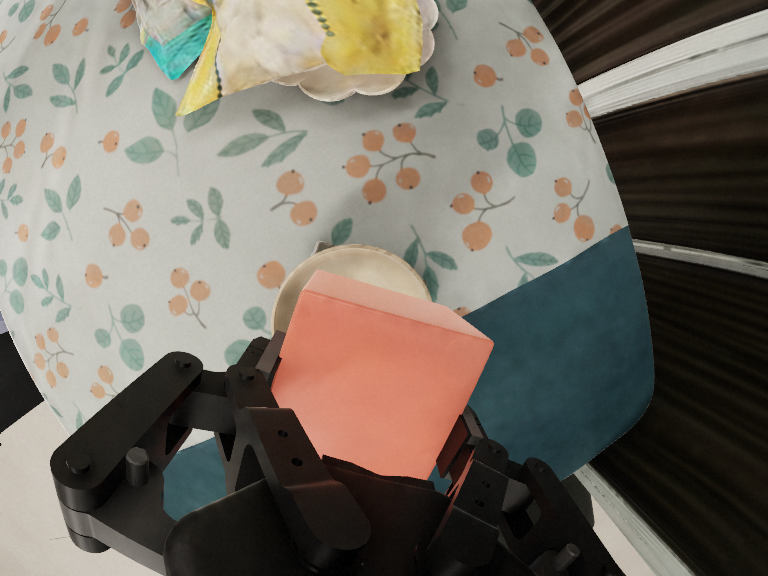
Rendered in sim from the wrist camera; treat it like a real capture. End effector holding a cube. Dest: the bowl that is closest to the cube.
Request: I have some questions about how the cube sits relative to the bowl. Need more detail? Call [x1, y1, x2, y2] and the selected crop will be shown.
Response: [200, 210, 540, 550]
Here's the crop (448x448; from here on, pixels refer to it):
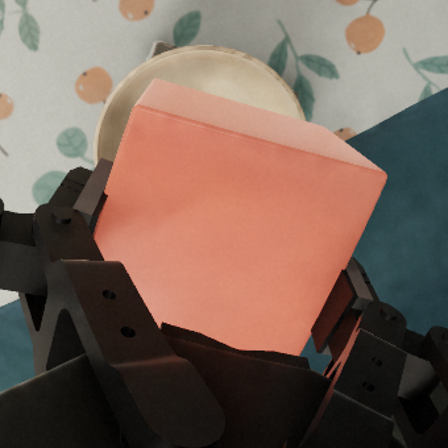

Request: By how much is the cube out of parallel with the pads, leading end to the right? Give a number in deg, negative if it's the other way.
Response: 0

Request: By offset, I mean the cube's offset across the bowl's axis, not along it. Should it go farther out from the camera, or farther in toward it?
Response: Farther out from the camera, 6 mm.

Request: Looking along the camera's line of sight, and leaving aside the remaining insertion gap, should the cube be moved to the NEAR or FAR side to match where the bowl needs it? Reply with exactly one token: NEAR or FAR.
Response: FAR

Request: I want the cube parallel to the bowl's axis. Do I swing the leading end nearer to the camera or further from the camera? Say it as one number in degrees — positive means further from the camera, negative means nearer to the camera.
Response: -2

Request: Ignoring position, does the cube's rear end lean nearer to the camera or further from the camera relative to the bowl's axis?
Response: nearer
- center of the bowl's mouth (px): [203, 156]
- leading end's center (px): [208, 187]
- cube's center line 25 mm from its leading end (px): [211, 209]
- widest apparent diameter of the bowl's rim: 208 px
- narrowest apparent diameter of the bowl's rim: 198 px
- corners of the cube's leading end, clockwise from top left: [158, 64], [325, 127], [254, 290], [97, 241]
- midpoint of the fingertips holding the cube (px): [215, 226]
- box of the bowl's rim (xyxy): [98, 50, 306, 250]
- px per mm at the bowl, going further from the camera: 1.8
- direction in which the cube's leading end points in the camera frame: [-0.11, -0.15, 0.98]
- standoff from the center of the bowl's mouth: 64 mm
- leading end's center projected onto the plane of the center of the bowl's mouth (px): [202, 145]
